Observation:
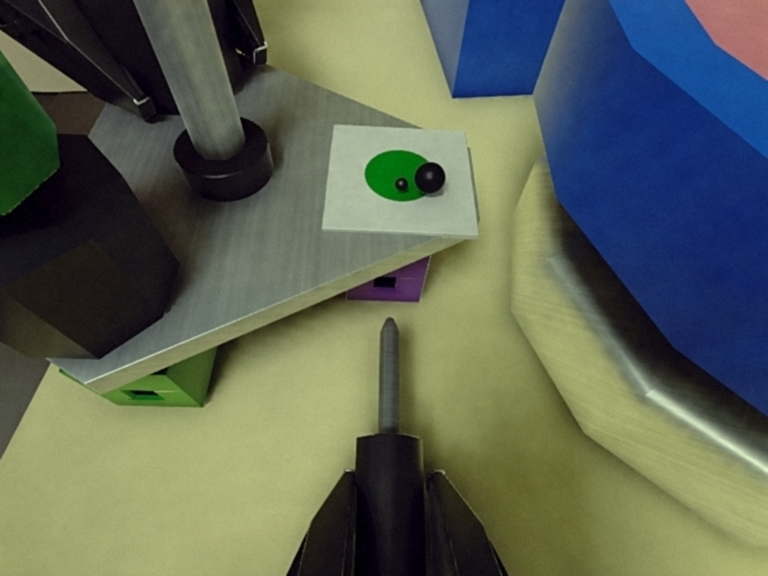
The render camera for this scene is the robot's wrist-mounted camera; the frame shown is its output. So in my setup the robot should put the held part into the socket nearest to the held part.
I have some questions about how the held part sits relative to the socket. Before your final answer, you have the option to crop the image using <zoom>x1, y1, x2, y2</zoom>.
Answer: <zoom>260, 180, 510, 430</zoom>
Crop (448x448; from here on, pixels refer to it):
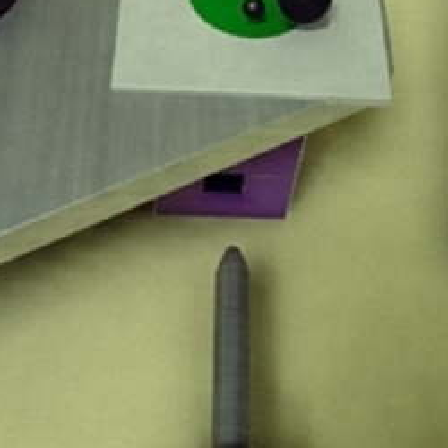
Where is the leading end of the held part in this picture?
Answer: (232, 247)
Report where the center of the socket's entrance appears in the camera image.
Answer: (223, 185)
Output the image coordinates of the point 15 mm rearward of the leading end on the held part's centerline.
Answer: (232, 351)
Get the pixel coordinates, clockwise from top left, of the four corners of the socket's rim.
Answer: (204, 174), (244, 175), (242, 196), (203, 195)
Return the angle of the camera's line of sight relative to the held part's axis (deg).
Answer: 65°
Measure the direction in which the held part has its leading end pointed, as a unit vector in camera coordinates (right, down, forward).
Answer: [0.01, -0.87, 0.49]
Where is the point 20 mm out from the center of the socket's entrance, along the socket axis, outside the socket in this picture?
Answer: (221, 304)
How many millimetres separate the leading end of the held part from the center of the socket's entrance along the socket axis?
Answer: 13.9 mm
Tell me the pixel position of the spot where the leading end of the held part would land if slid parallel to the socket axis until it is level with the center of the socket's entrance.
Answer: (233, 165)
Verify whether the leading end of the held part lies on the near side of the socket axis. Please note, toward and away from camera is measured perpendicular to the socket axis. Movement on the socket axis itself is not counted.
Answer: yes
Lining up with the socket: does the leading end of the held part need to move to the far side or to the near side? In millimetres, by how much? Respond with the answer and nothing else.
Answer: far side, 6.0 mm
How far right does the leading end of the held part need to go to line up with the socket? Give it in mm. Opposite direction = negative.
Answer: -1.5
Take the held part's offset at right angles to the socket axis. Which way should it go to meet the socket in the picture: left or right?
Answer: Left
